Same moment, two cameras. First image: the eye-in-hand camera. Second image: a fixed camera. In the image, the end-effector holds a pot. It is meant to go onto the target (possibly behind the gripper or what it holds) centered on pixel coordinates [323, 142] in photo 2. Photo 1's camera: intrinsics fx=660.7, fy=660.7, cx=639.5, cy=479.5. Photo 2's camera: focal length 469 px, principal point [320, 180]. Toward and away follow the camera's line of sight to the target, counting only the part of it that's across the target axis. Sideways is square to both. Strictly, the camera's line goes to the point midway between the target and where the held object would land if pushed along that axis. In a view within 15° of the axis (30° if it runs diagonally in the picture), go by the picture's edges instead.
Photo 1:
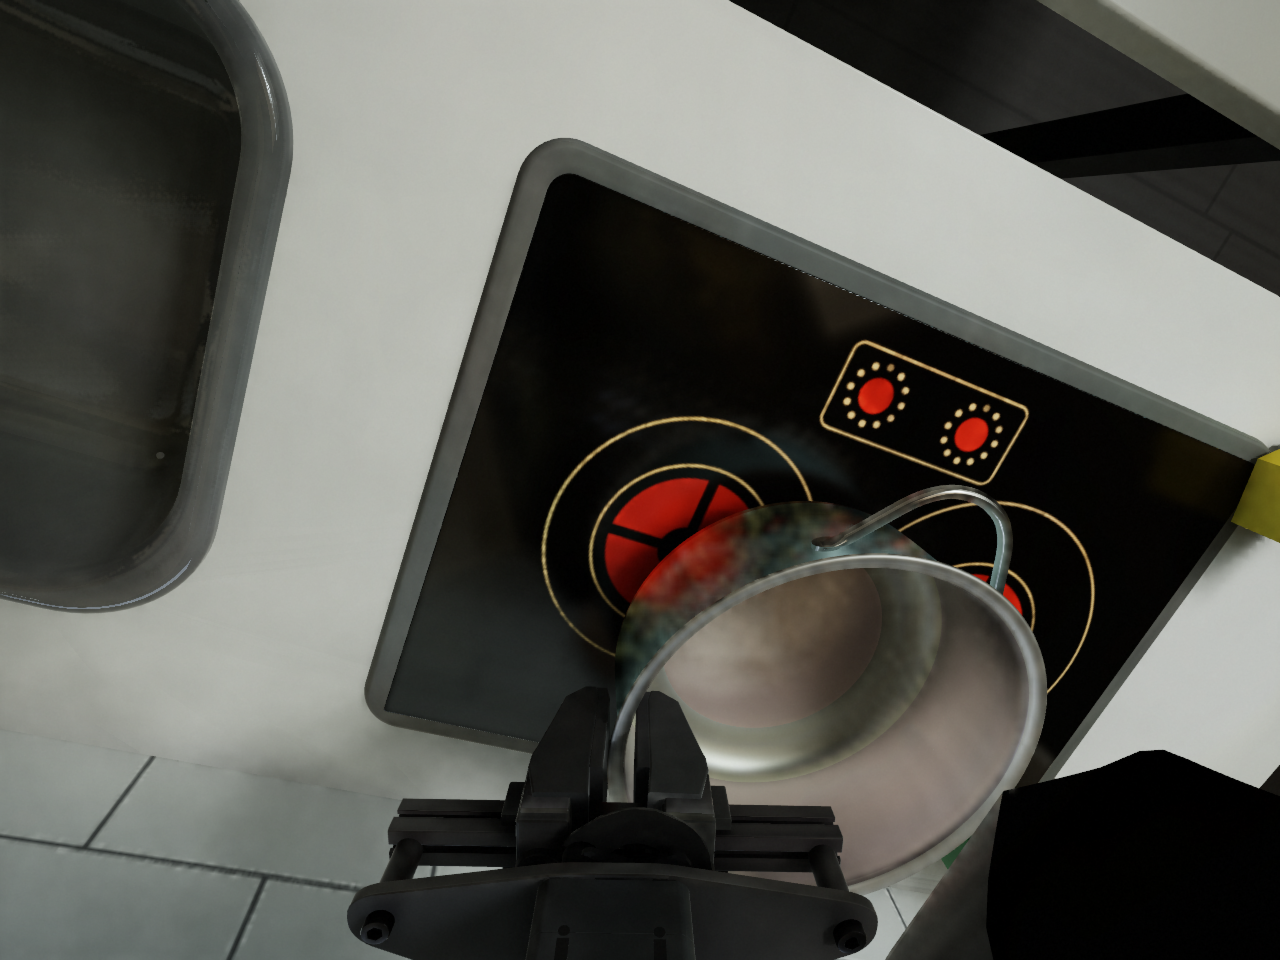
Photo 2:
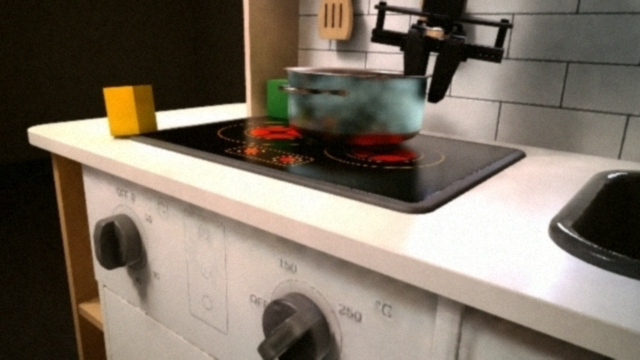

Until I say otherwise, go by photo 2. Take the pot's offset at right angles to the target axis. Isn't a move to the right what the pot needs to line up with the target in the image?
No
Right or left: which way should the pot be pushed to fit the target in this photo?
It should be pushed to the left.
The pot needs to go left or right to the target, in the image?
Left
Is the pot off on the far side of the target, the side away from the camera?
Yes
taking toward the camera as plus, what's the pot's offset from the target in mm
-9.0 mm
